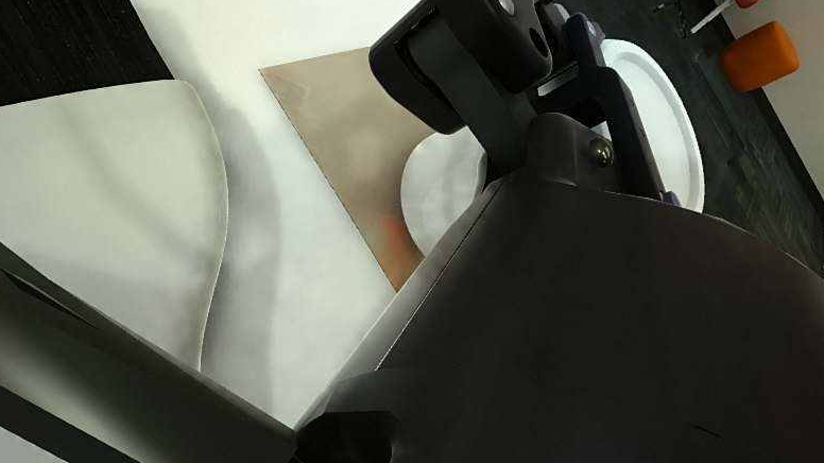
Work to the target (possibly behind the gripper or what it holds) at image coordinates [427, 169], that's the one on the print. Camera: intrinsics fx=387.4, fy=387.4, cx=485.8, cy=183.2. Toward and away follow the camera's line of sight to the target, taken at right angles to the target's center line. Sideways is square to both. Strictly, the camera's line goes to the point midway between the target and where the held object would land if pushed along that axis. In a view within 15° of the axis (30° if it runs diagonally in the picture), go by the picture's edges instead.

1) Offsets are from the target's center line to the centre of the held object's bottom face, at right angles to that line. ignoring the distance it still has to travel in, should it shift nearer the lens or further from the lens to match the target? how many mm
nearer the lens, 8 mm
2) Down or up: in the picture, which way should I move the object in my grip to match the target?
up
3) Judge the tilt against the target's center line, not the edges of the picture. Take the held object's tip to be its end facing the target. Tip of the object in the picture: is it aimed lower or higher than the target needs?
higher
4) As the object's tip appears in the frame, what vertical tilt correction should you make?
Tip tilted down
